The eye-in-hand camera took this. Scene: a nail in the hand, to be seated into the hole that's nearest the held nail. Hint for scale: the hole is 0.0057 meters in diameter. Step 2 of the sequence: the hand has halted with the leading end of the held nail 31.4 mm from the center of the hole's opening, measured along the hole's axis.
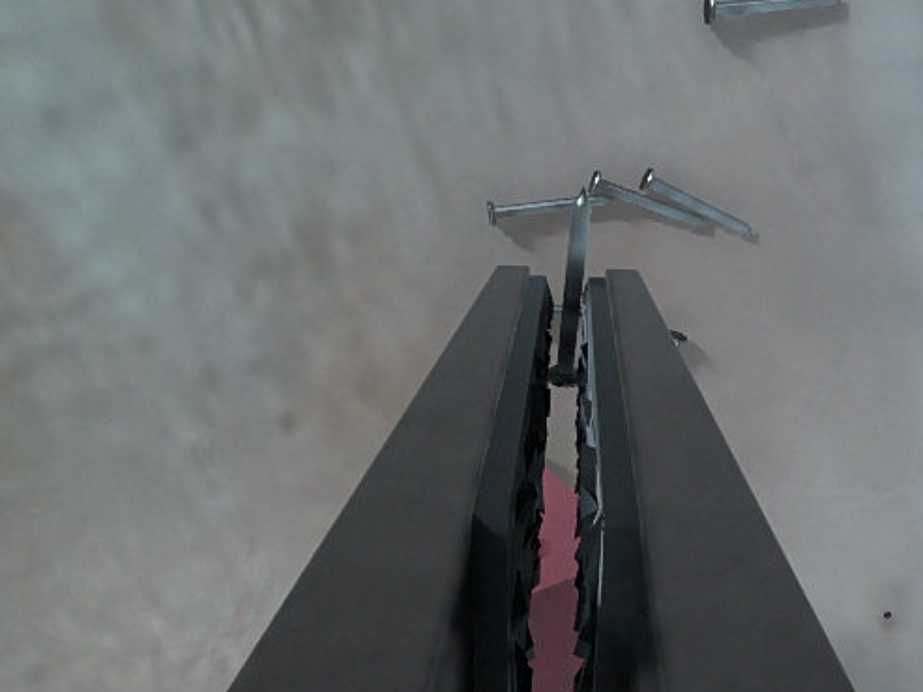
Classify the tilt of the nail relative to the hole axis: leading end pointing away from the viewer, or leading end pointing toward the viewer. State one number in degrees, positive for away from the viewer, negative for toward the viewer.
11

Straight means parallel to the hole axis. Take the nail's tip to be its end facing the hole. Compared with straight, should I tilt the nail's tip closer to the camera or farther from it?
Closer to the camera.

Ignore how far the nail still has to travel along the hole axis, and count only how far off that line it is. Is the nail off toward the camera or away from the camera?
toward the camera
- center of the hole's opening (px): (534, 548)
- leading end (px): (563, 378)
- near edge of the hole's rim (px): (534, 559)
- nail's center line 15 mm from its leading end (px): (575, 265)
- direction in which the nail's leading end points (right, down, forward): [-0.10, 0.85, 0.53]
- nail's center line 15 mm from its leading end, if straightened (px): (561, 257)
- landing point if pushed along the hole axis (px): (568, 588)
